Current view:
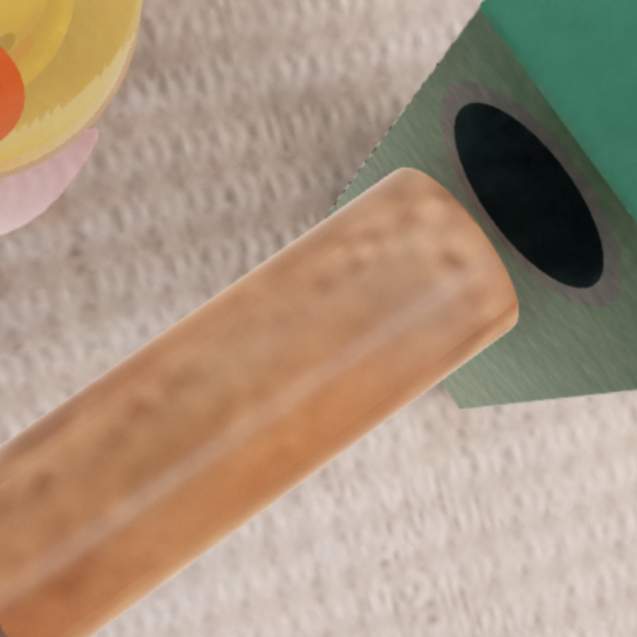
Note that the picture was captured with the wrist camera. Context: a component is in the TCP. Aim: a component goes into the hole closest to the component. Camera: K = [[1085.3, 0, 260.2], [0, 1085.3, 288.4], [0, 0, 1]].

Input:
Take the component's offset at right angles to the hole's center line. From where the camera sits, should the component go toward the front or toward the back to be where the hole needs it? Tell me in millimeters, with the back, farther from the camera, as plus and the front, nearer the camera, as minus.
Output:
-10.8 mm
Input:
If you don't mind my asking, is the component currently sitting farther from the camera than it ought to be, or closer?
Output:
farther
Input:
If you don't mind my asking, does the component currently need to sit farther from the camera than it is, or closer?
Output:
closer
